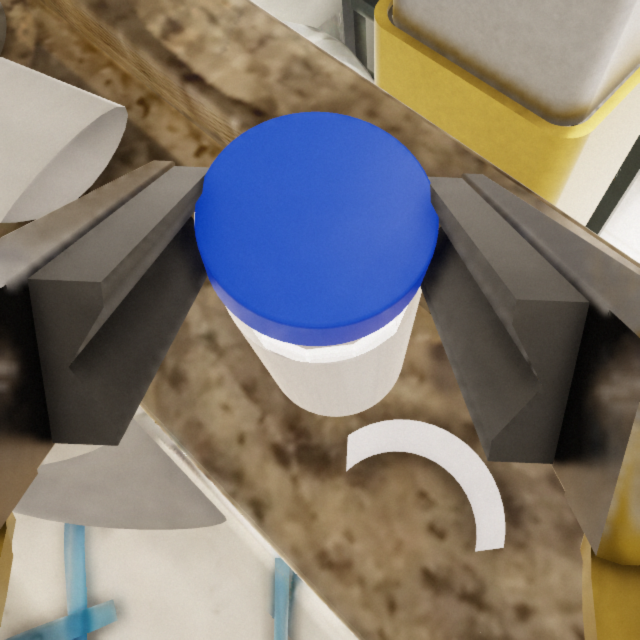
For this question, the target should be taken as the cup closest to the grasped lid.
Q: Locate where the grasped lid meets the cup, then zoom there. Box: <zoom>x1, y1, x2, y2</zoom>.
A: <zoom>180, 60, 530, 410</zoom>
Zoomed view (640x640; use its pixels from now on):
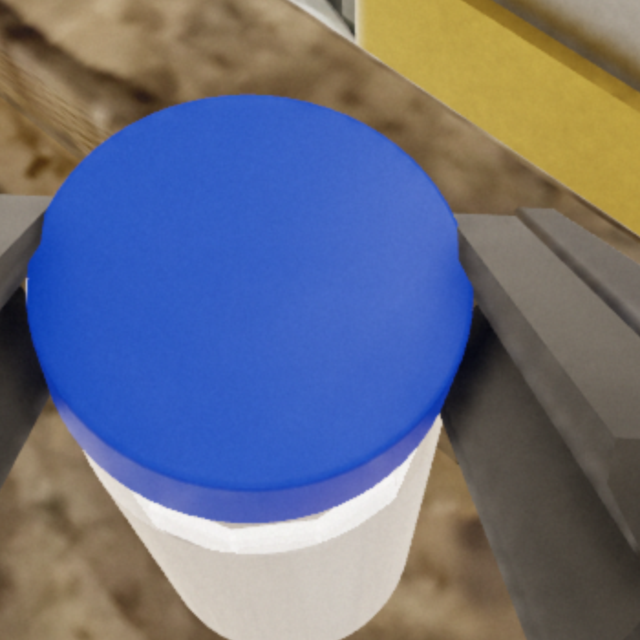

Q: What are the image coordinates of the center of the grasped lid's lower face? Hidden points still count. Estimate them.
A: (249, 324)

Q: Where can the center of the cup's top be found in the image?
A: (259, 381)

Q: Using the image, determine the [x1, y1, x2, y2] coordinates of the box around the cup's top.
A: [95, 240, 426, 538]

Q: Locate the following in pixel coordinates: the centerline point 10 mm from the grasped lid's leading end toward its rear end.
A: (250, 279)

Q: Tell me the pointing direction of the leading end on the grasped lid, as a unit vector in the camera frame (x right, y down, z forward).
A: [-0.02, 0.34, 0.94]

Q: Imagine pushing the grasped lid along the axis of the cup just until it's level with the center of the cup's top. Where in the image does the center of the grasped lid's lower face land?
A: (256, 368)

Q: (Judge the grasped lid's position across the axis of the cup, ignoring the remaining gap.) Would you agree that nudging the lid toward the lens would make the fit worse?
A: No

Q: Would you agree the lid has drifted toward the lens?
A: No

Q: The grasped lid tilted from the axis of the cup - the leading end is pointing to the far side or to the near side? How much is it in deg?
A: Far side, 4°

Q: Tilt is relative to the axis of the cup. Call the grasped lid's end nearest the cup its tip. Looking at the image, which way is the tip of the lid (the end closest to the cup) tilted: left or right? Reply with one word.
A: left

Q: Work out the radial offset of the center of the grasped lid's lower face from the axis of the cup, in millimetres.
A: 2 mm
